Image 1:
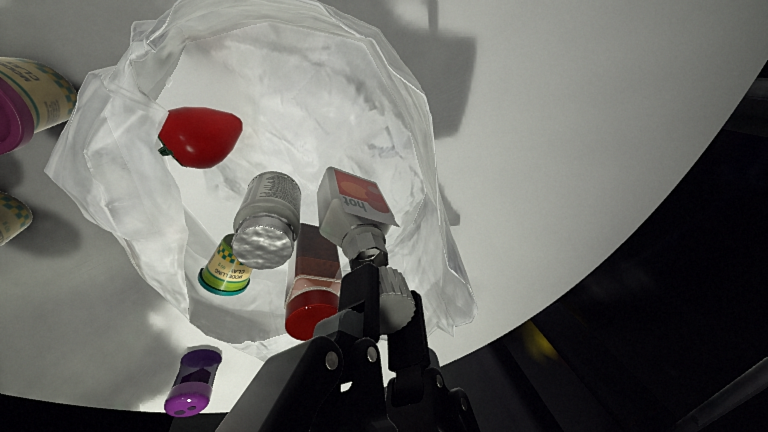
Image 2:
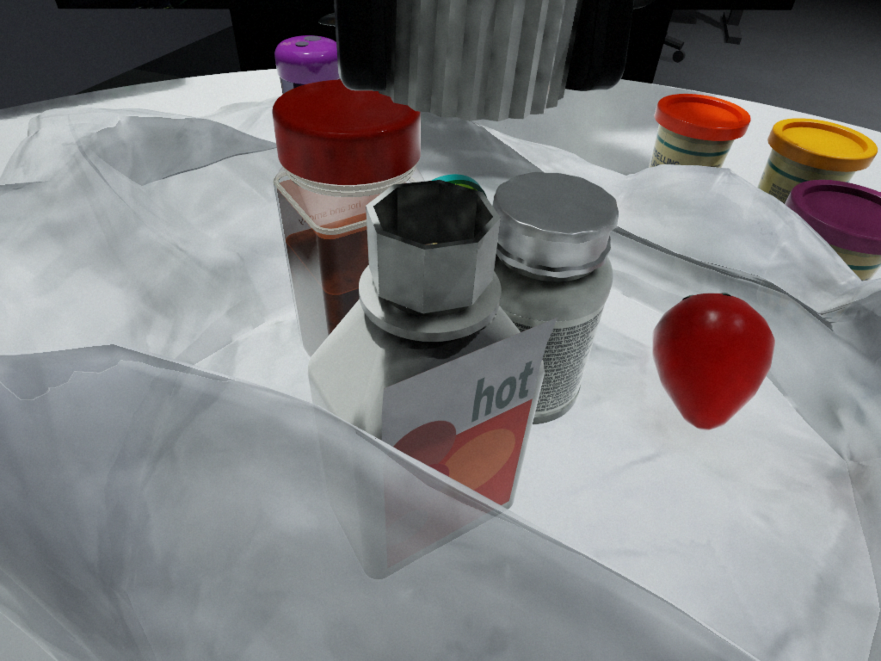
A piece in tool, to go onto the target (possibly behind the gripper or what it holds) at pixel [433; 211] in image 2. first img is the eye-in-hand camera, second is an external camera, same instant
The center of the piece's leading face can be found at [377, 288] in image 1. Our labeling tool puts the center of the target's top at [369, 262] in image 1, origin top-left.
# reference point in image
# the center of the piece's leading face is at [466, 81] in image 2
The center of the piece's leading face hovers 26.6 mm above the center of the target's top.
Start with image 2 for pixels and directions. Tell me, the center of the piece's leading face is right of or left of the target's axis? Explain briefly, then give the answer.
Leading end at [466, 81], target at [433, 211]
Gap along the axis ≈ 26.6 mm
Pushed straight on, it lands at [457, 217]
Its miss has a component of 24.5 px right
Scale that way ≈ 4.92 px/mm
Offset = 24.5 / 4.92 = 5.0 mm
Answer: Right

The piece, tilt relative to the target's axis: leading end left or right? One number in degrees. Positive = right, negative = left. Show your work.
Leading end at [466, 81]
10 mm back along its center line: [473, 16]
If it were straight, that would be at [471, 16]
The difference has a component of 1.9 px right
At about 6.29 px/mm, that's 1.9 / 6.29 = 0.3 mm
Its tail end leans asin(0.3 / 10) = 2° that way, so its leading end points left
Answer: -2

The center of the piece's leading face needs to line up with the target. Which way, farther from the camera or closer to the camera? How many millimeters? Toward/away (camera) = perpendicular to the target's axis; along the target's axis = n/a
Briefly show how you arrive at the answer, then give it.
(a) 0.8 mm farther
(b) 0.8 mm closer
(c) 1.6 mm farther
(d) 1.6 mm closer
Image 2: leading end at [466, 81], target at [433, 211]
Image 1: leading end at [377, 288], target at [369, 262]
Let g be the gap along the axis, d the offset away from image 2's camera, and s the offset to the right in image 2
s ≈ 5.0 mm
In image 2 it looks 22.0 mm out along the axis: 0.86 g + 0.51 d - 0.01 s = 22.0
In image 1 it looks -0.1 mm across the axis (right is positive): -0.94 d - 0.33 s = -0.1
Solving: g = 26.6 mm, d = -1.6 mm
Answer: c
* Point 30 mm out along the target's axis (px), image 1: [380, 299]
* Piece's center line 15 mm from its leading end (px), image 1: [383, 310]
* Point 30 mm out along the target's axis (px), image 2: [438, 55]
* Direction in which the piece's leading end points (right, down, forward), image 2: [-0.07, 0.73, 0.68]
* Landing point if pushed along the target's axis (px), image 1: [367, 257]

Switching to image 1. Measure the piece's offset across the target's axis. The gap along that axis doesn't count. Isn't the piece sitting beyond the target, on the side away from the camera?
No
